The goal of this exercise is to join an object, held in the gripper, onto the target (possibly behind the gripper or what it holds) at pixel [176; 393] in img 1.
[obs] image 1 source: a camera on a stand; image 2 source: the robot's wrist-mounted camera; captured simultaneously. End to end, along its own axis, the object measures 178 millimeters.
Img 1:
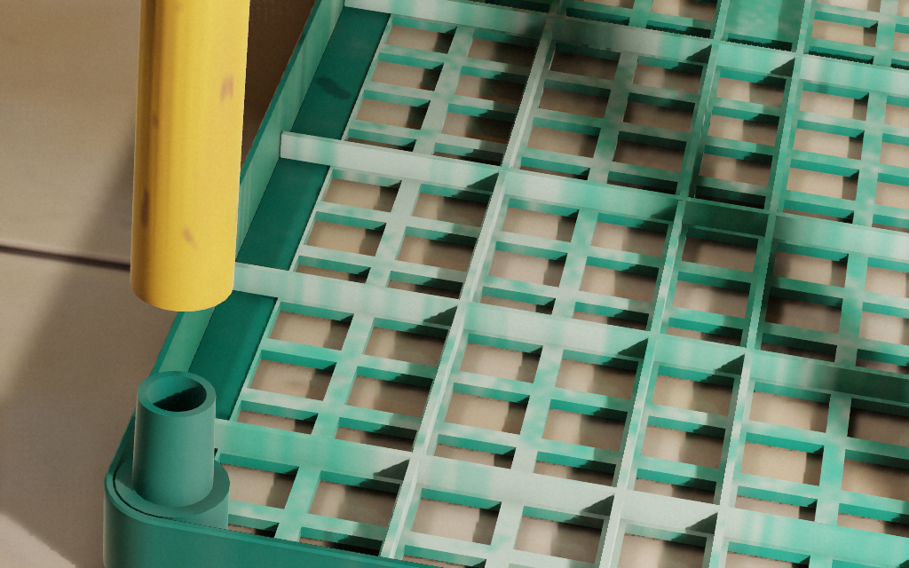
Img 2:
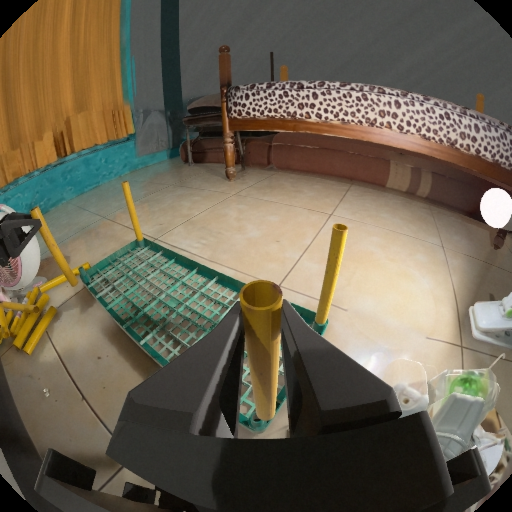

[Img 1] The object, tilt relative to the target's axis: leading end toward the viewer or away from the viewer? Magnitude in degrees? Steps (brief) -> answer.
Leading end at [181, 282]
50 mm back along its center line: [192, 51]
If it were straight, that would be at [191, 54]
The difference has a component of 2.6 px away from the viewer
At about 2.77 px/mm, that's 2.6 / 2.77 = 0.9 mm
Its top leans asin(0.9 / 50) = 1° that way, so its leading end points toward the viewer
Answer: 1° toward

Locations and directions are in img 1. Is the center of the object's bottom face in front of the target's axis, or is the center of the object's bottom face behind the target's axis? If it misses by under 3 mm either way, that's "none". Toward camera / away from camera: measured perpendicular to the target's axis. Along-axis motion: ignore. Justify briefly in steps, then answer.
Img 1: leading end at [181, 282], target at [176, 393]
Img 2: leading end at [265, 412], target at [257, 417]
Let g be the gap along the axis, d the offset away from img 1's camera, and s the offset to the right in img 1
s ≈ 0.0 mm
In img 1 it looks 21.0 mm out along the axis: 0.81 g + 0.59 d = 21.0
In img 2 it looks 9.6 mm across the axis (right is positive): -0.9 d + 0.43 s = 9.6
Solving: g = 33.7 mm, d = -10.7 mm
Answer: in front

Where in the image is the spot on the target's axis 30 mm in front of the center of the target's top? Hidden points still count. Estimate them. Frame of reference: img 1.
[182, 268]

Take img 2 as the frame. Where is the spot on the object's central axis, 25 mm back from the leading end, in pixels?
[265, 405]

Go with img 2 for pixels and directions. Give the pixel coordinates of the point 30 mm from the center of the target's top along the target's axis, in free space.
[256, 410]

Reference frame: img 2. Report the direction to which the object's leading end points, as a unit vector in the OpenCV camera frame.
[0.04, 0.82, 0.57]

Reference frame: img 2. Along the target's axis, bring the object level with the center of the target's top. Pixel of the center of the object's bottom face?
[265, 419]

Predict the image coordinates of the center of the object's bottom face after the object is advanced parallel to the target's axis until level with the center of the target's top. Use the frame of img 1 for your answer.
[175, 425]
